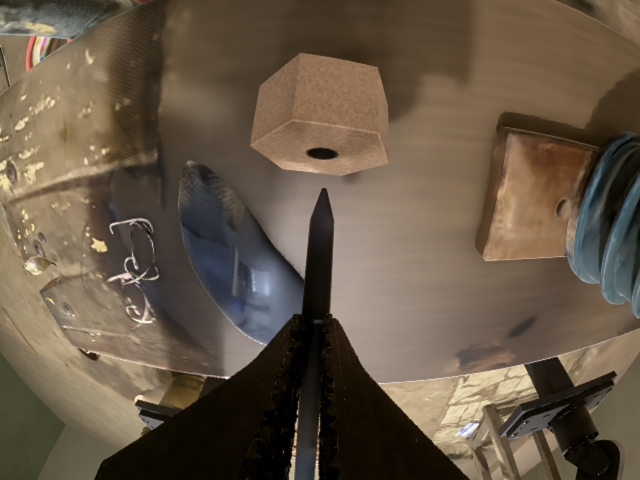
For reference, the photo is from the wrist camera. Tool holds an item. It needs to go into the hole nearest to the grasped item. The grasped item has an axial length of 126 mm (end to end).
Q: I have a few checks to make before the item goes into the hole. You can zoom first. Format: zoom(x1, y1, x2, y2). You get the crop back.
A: zoom(220, 120, 420, 320)
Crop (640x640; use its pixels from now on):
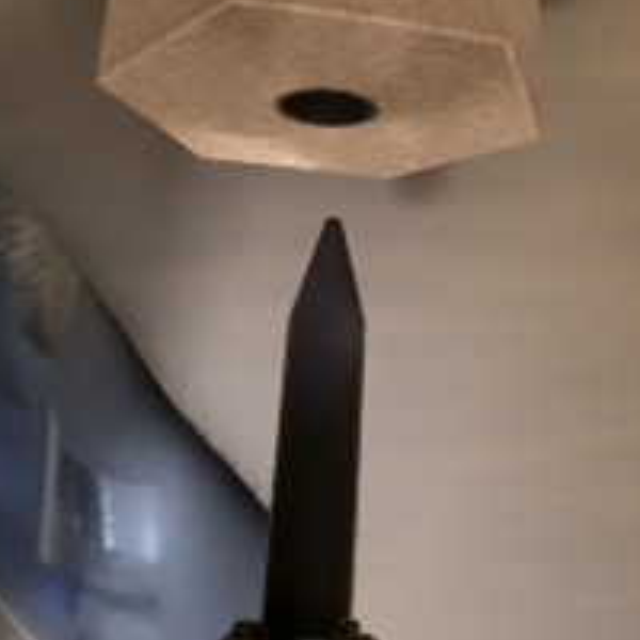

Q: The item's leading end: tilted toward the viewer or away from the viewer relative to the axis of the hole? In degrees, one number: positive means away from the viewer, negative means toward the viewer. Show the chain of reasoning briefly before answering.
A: If it were straight, the item would be seen about 75° from end-on
It's seen about 66° from end-on
Its rear end leans 75 - 66 = 9° toward the viewer, so its leading end points away from the viewer
Answer: +9

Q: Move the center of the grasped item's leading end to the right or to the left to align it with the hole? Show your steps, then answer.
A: Leading end at (333, 220), hole at (326, 108)
Gap along the axis ≈ 14.0 mm
Pushed straight in, it lands at (340, 110)
Its miss has a component of 13.9 px to the right
Scale that way ≈ 8.27 px/mm
Offset = 13.9 / 8.27 = 1.7 mm
Answer: left
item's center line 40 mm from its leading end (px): (309, 566)
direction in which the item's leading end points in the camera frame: [0.07, -0.97, 0.24]
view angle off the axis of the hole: 68°
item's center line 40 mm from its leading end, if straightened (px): (311, 564)
